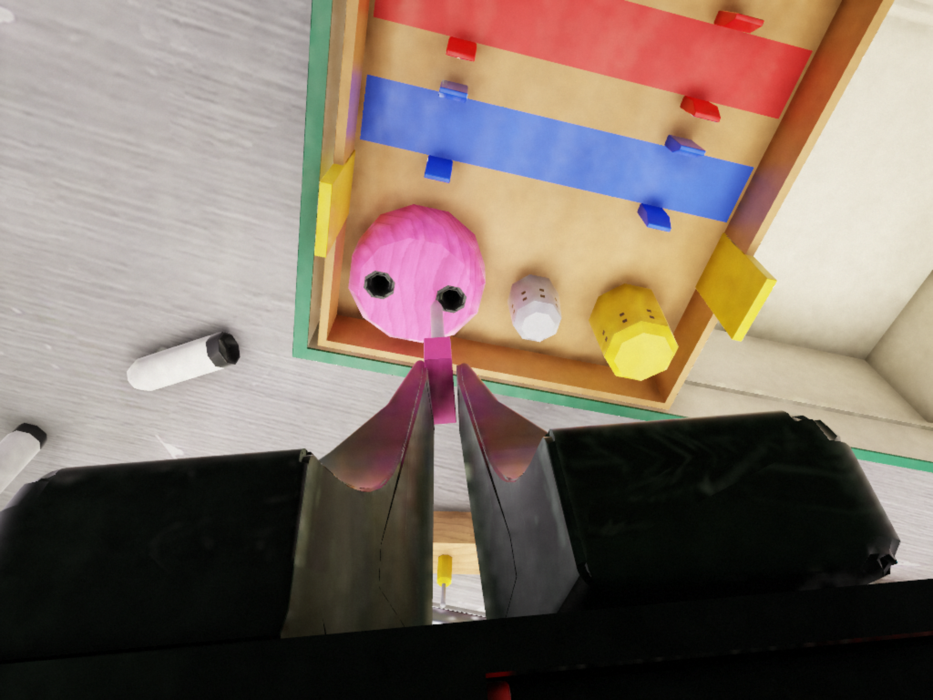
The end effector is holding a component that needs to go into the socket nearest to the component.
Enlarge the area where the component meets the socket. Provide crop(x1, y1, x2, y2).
crop(380, 280, 480, 380)
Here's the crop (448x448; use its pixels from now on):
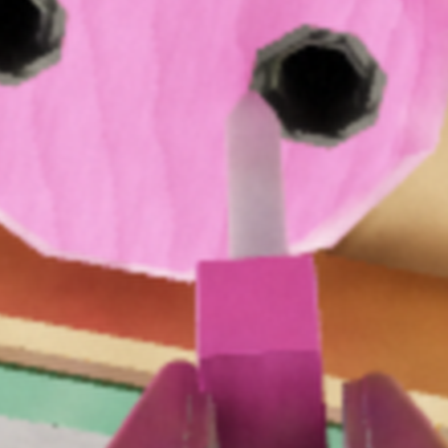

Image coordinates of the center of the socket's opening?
x=317, y=87

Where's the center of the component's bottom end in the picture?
x=250, y=99

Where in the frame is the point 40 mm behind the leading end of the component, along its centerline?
x=268, y=423

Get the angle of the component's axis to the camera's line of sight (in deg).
29 degrees

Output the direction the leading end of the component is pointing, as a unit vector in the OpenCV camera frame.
[-0.07, -0.56, 0.82]

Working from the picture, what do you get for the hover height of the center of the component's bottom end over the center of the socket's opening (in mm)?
1.7 mm

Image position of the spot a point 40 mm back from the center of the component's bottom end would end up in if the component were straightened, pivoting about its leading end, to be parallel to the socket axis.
x=214, y=420

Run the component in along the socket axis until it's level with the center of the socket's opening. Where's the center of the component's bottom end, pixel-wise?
x=252, y=88

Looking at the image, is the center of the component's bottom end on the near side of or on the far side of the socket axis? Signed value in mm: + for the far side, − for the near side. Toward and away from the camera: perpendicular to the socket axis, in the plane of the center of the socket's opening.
+0.6

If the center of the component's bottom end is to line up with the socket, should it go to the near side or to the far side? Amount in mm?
Near side, 0.6 mm

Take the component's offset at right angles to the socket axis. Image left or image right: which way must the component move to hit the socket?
Image right

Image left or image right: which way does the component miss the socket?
Image left

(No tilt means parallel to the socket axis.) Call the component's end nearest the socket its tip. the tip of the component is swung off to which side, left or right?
left

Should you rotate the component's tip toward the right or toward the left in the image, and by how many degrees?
Toward the right, 5°
